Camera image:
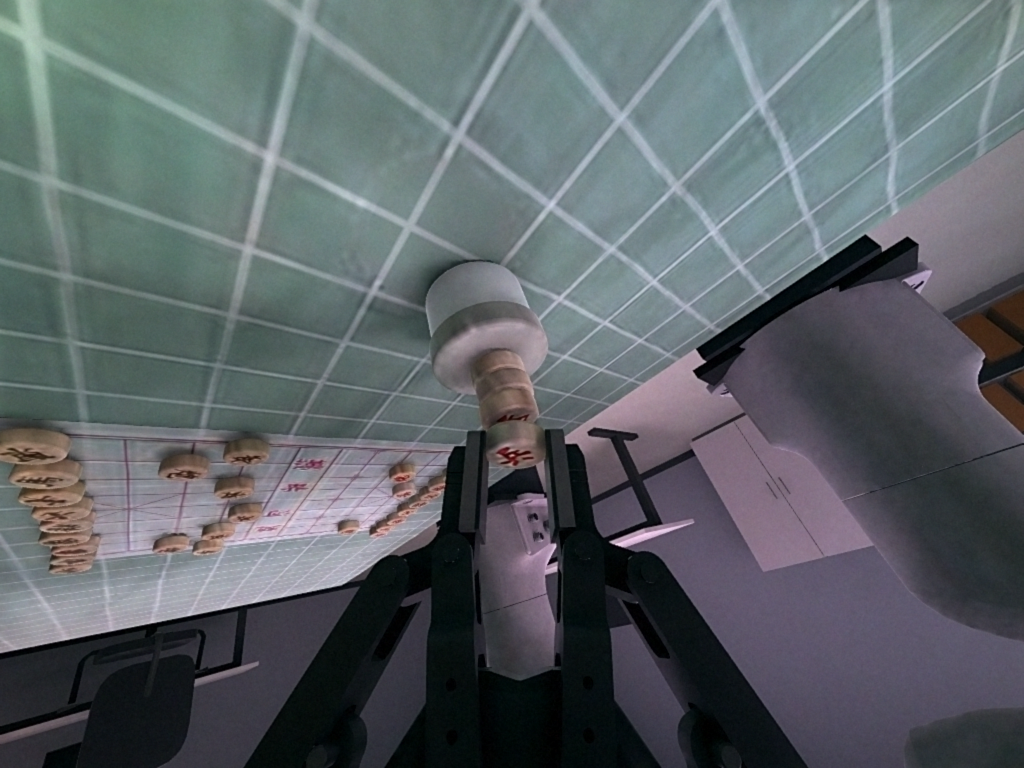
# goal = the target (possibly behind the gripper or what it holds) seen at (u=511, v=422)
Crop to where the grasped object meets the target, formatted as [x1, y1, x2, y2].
[450, 380, 550, 480]
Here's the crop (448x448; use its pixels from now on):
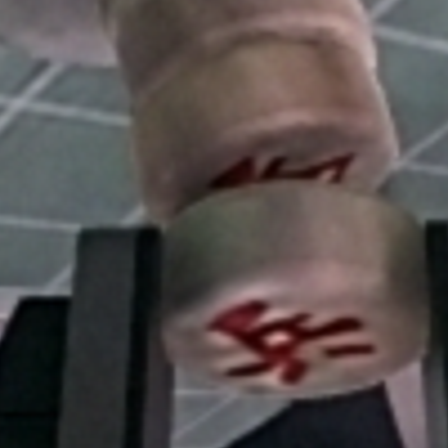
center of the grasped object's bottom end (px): x=293, y=244
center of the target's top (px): x=276, y=190
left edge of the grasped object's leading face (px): x=160, y=256
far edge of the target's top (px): x=291, y=239
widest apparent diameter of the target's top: 259 px
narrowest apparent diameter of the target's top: 110 px
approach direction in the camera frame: [-0.26, -0.82, 0.51]
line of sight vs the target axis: 65.2 degrees
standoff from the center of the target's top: 6.8 mm
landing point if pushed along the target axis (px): x=274, y=179
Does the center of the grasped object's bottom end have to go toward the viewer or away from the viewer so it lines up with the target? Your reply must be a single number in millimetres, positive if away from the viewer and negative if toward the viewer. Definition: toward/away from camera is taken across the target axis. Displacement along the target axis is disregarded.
2.5
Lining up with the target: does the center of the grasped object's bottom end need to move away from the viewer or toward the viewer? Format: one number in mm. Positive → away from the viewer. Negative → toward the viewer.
2.5
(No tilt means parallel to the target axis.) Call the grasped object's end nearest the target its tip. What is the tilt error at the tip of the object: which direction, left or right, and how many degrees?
Right, 13.6°
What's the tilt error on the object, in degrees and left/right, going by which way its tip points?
13.6° right
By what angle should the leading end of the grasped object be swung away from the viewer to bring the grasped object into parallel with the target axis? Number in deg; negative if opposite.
-7.1
